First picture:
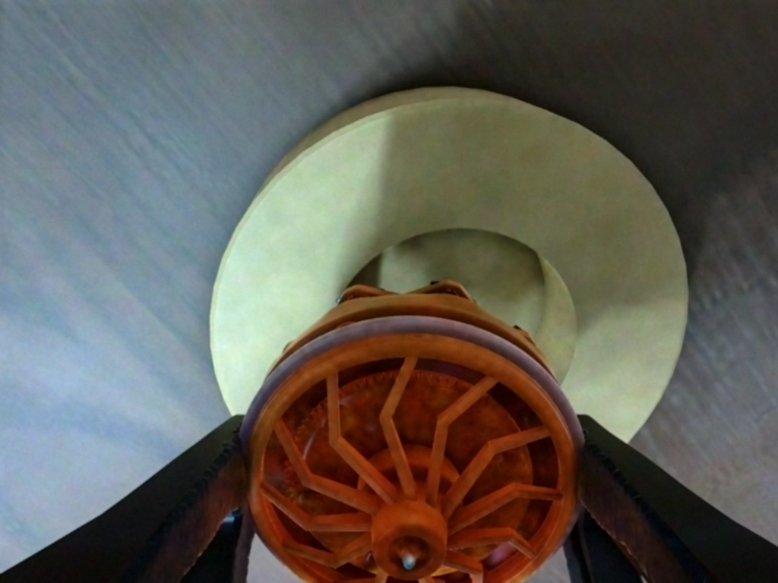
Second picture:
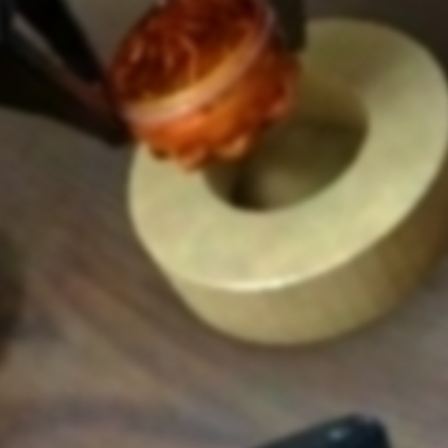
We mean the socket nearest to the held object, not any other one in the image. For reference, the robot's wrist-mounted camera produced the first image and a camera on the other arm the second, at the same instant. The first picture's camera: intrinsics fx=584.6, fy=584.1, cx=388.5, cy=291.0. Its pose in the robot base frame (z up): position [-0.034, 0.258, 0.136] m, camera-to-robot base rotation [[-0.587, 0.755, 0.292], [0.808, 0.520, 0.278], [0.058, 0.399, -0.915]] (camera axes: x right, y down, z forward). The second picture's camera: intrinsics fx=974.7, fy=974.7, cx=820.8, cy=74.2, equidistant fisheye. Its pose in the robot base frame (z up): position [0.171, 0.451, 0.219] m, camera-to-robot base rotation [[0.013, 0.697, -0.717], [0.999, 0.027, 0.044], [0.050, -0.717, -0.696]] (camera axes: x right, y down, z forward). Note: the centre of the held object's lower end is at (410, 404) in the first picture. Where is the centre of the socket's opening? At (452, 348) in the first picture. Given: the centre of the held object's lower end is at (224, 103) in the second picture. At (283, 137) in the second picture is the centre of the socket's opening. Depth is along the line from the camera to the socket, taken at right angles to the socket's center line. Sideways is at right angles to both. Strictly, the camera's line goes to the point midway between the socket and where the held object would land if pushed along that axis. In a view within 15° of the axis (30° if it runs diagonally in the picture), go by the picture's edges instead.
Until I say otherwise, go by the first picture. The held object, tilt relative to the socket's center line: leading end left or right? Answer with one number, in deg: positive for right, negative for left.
5
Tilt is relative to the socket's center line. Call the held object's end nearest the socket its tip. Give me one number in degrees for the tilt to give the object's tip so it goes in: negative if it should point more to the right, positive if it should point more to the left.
+5°
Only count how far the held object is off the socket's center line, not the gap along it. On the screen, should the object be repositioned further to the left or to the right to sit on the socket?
It should be repositioned further to the right.
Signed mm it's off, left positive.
10.8 mm
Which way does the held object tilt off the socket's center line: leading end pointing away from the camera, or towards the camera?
Away
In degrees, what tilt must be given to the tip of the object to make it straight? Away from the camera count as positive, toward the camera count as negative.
-5°
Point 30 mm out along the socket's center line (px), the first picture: (481, 435)
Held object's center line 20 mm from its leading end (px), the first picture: (409, 474)
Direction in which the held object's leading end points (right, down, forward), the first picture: [0.04, -0.34, 0.94]
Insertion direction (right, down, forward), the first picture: [-0.06, -0.40, 0.92]
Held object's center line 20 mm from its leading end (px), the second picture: (191, 49)
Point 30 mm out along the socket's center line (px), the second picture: (247, 60)
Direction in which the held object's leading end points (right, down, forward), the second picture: [0.06, 0.71, 0.70]
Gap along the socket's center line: 20.2 mm
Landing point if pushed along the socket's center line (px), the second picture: (249, 153)
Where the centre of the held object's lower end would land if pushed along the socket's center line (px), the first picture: (401, 350)
